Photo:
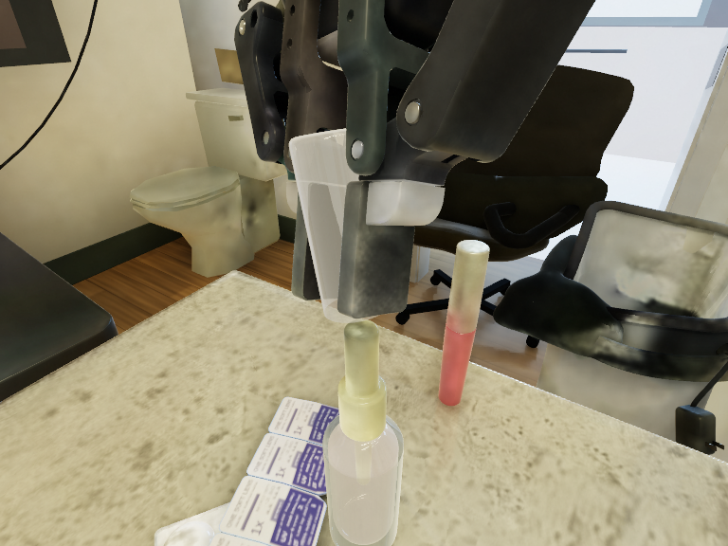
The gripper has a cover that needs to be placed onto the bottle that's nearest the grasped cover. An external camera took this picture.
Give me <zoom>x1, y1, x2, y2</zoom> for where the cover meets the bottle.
<zoom>230, 210, 430, 410</zoom>
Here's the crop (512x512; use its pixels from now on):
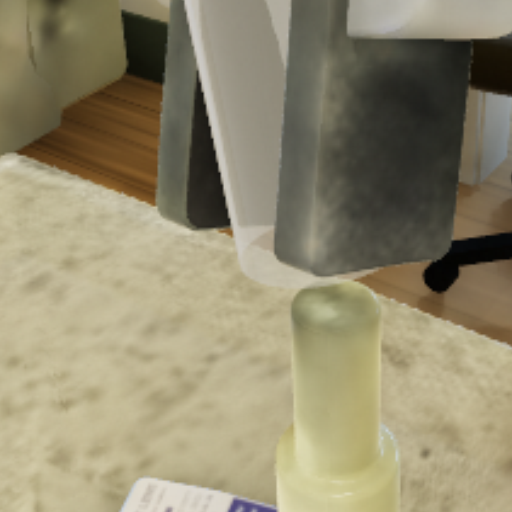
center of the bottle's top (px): [335, 302]
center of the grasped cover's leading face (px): [322, 248]
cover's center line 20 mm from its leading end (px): [296, 98]
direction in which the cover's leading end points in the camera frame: [0.15, 0.92, 0.35]
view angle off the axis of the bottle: 51°
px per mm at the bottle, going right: 7.6
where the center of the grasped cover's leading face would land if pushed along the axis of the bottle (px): [323, 307]
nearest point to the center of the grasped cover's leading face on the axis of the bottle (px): [335, 243]
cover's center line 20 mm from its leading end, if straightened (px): [320, 108]

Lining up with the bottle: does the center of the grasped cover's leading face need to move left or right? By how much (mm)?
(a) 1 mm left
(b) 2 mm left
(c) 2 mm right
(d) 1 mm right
c

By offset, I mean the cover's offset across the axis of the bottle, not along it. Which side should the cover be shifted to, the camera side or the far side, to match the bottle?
The far side, 1 mm.

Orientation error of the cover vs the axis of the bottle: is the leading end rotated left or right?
right

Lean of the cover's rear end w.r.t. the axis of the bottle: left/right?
left

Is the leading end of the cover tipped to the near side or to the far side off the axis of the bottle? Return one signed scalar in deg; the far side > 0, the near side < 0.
-10
